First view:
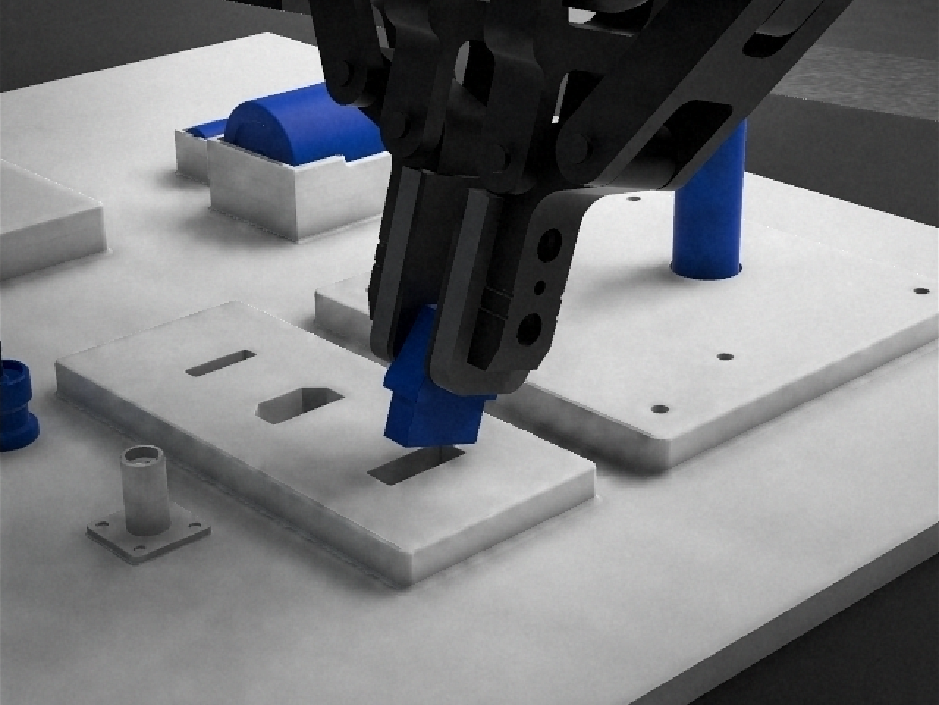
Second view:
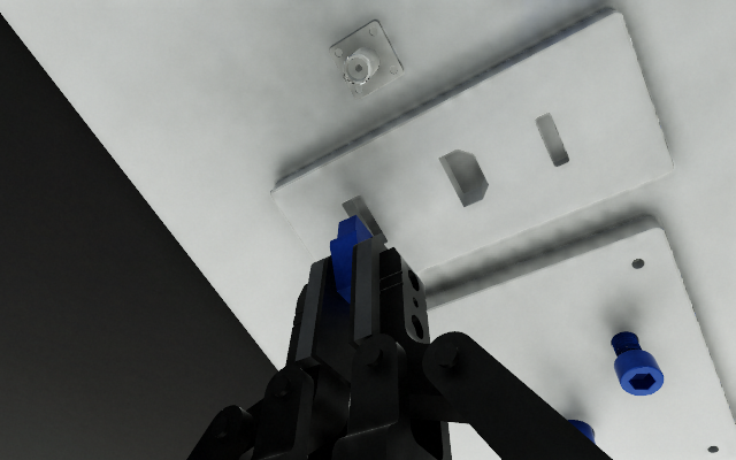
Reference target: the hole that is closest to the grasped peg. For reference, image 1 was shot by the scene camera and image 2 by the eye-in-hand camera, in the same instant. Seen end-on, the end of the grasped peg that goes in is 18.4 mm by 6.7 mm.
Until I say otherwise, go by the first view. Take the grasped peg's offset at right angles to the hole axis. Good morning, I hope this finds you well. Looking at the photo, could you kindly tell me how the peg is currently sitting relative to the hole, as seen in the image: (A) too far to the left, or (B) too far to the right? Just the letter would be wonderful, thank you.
B
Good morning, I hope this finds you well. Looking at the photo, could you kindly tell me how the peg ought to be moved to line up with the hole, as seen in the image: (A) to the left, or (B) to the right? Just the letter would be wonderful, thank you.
A
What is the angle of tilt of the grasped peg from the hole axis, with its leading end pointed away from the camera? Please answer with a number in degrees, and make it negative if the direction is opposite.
-10
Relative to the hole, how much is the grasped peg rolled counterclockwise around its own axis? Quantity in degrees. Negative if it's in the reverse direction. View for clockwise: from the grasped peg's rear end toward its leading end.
-1
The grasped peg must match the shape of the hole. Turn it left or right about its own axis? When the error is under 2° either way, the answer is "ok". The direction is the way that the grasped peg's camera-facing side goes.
ok
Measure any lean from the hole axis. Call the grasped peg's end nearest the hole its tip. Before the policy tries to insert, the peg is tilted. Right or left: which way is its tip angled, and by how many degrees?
Left, 13 degrees
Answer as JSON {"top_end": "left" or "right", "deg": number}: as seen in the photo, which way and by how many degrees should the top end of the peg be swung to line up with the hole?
{"top_end": "left", "deg": 13}
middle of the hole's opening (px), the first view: [416, 462]
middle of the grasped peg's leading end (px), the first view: [430, 439]
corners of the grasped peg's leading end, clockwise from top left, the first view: [383, 435], [453, 431], [476, 443], [406, 447]
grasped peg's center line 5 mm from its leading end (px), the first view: [435, 414]
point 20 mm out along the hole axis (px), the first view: [413, 367]
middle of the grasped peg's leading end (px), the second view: [362, 236]
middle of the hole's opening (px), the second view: [364, 223]
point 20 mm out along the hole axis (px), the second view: [353, 252]
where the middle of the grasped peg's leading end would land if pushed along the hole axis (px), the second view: [364, 230]
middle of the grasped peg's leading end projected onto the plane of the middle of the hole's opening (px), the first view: [430, 460]
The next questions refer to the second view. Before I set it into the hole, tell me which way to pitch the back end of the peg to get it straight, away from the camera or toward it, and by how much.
Toward the camera by 12°
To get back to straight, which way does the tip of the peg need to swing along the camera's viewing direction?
Away from the camera
